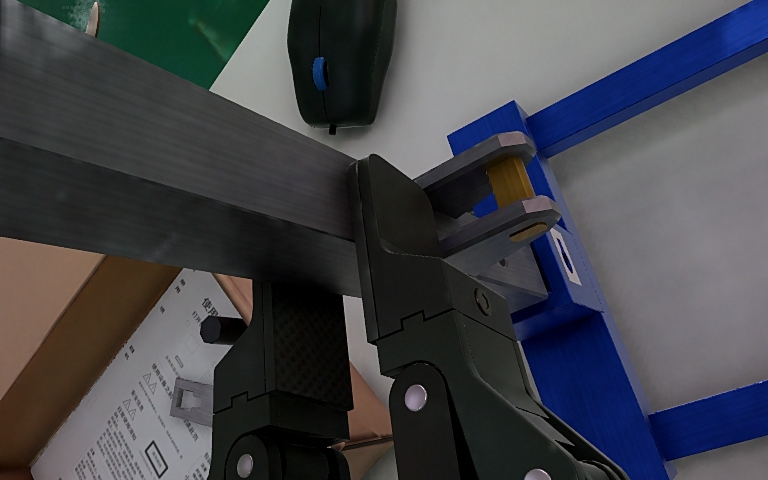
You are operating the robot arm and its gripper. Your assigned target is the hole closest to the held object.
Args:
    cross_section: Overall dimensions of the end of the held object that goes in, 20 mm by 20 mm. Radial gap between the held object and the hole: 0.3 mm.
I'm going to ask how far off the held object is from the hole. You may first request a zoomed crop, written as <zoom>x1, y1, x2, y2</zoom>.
<zoom>410, 170, 590, 350</zoom>
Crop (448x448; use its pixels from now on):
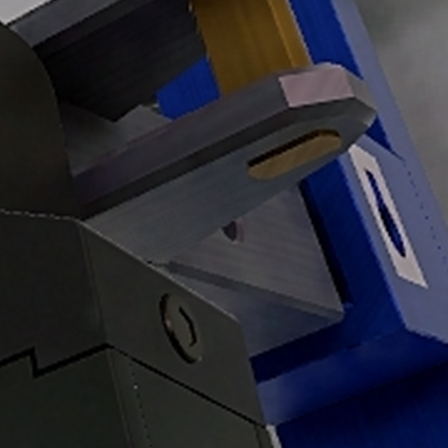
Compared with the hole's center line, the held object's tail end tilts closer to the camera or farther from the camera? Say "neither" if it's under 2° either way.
Farther
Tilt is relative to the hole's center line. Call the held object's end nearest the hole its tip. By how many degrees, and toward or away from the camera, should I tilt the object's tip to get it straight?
3.6 degrees, away from the camera.
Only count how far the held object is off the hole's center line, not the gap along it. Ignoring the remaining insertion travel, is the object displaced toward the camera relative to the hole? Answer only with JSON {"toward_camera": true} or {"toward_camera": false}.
{"toward_camera": true}
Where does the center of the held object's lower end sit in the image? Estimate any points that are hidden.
[250, 274]
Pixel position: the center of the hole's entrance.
[245, 257]
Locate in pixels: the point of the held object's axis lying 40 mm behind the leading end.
[103, 229]
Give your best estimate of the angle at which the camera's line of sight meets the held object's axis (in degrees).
23.7°
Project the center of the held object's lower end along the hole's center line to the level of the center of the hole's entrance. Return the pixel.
[262, 278]
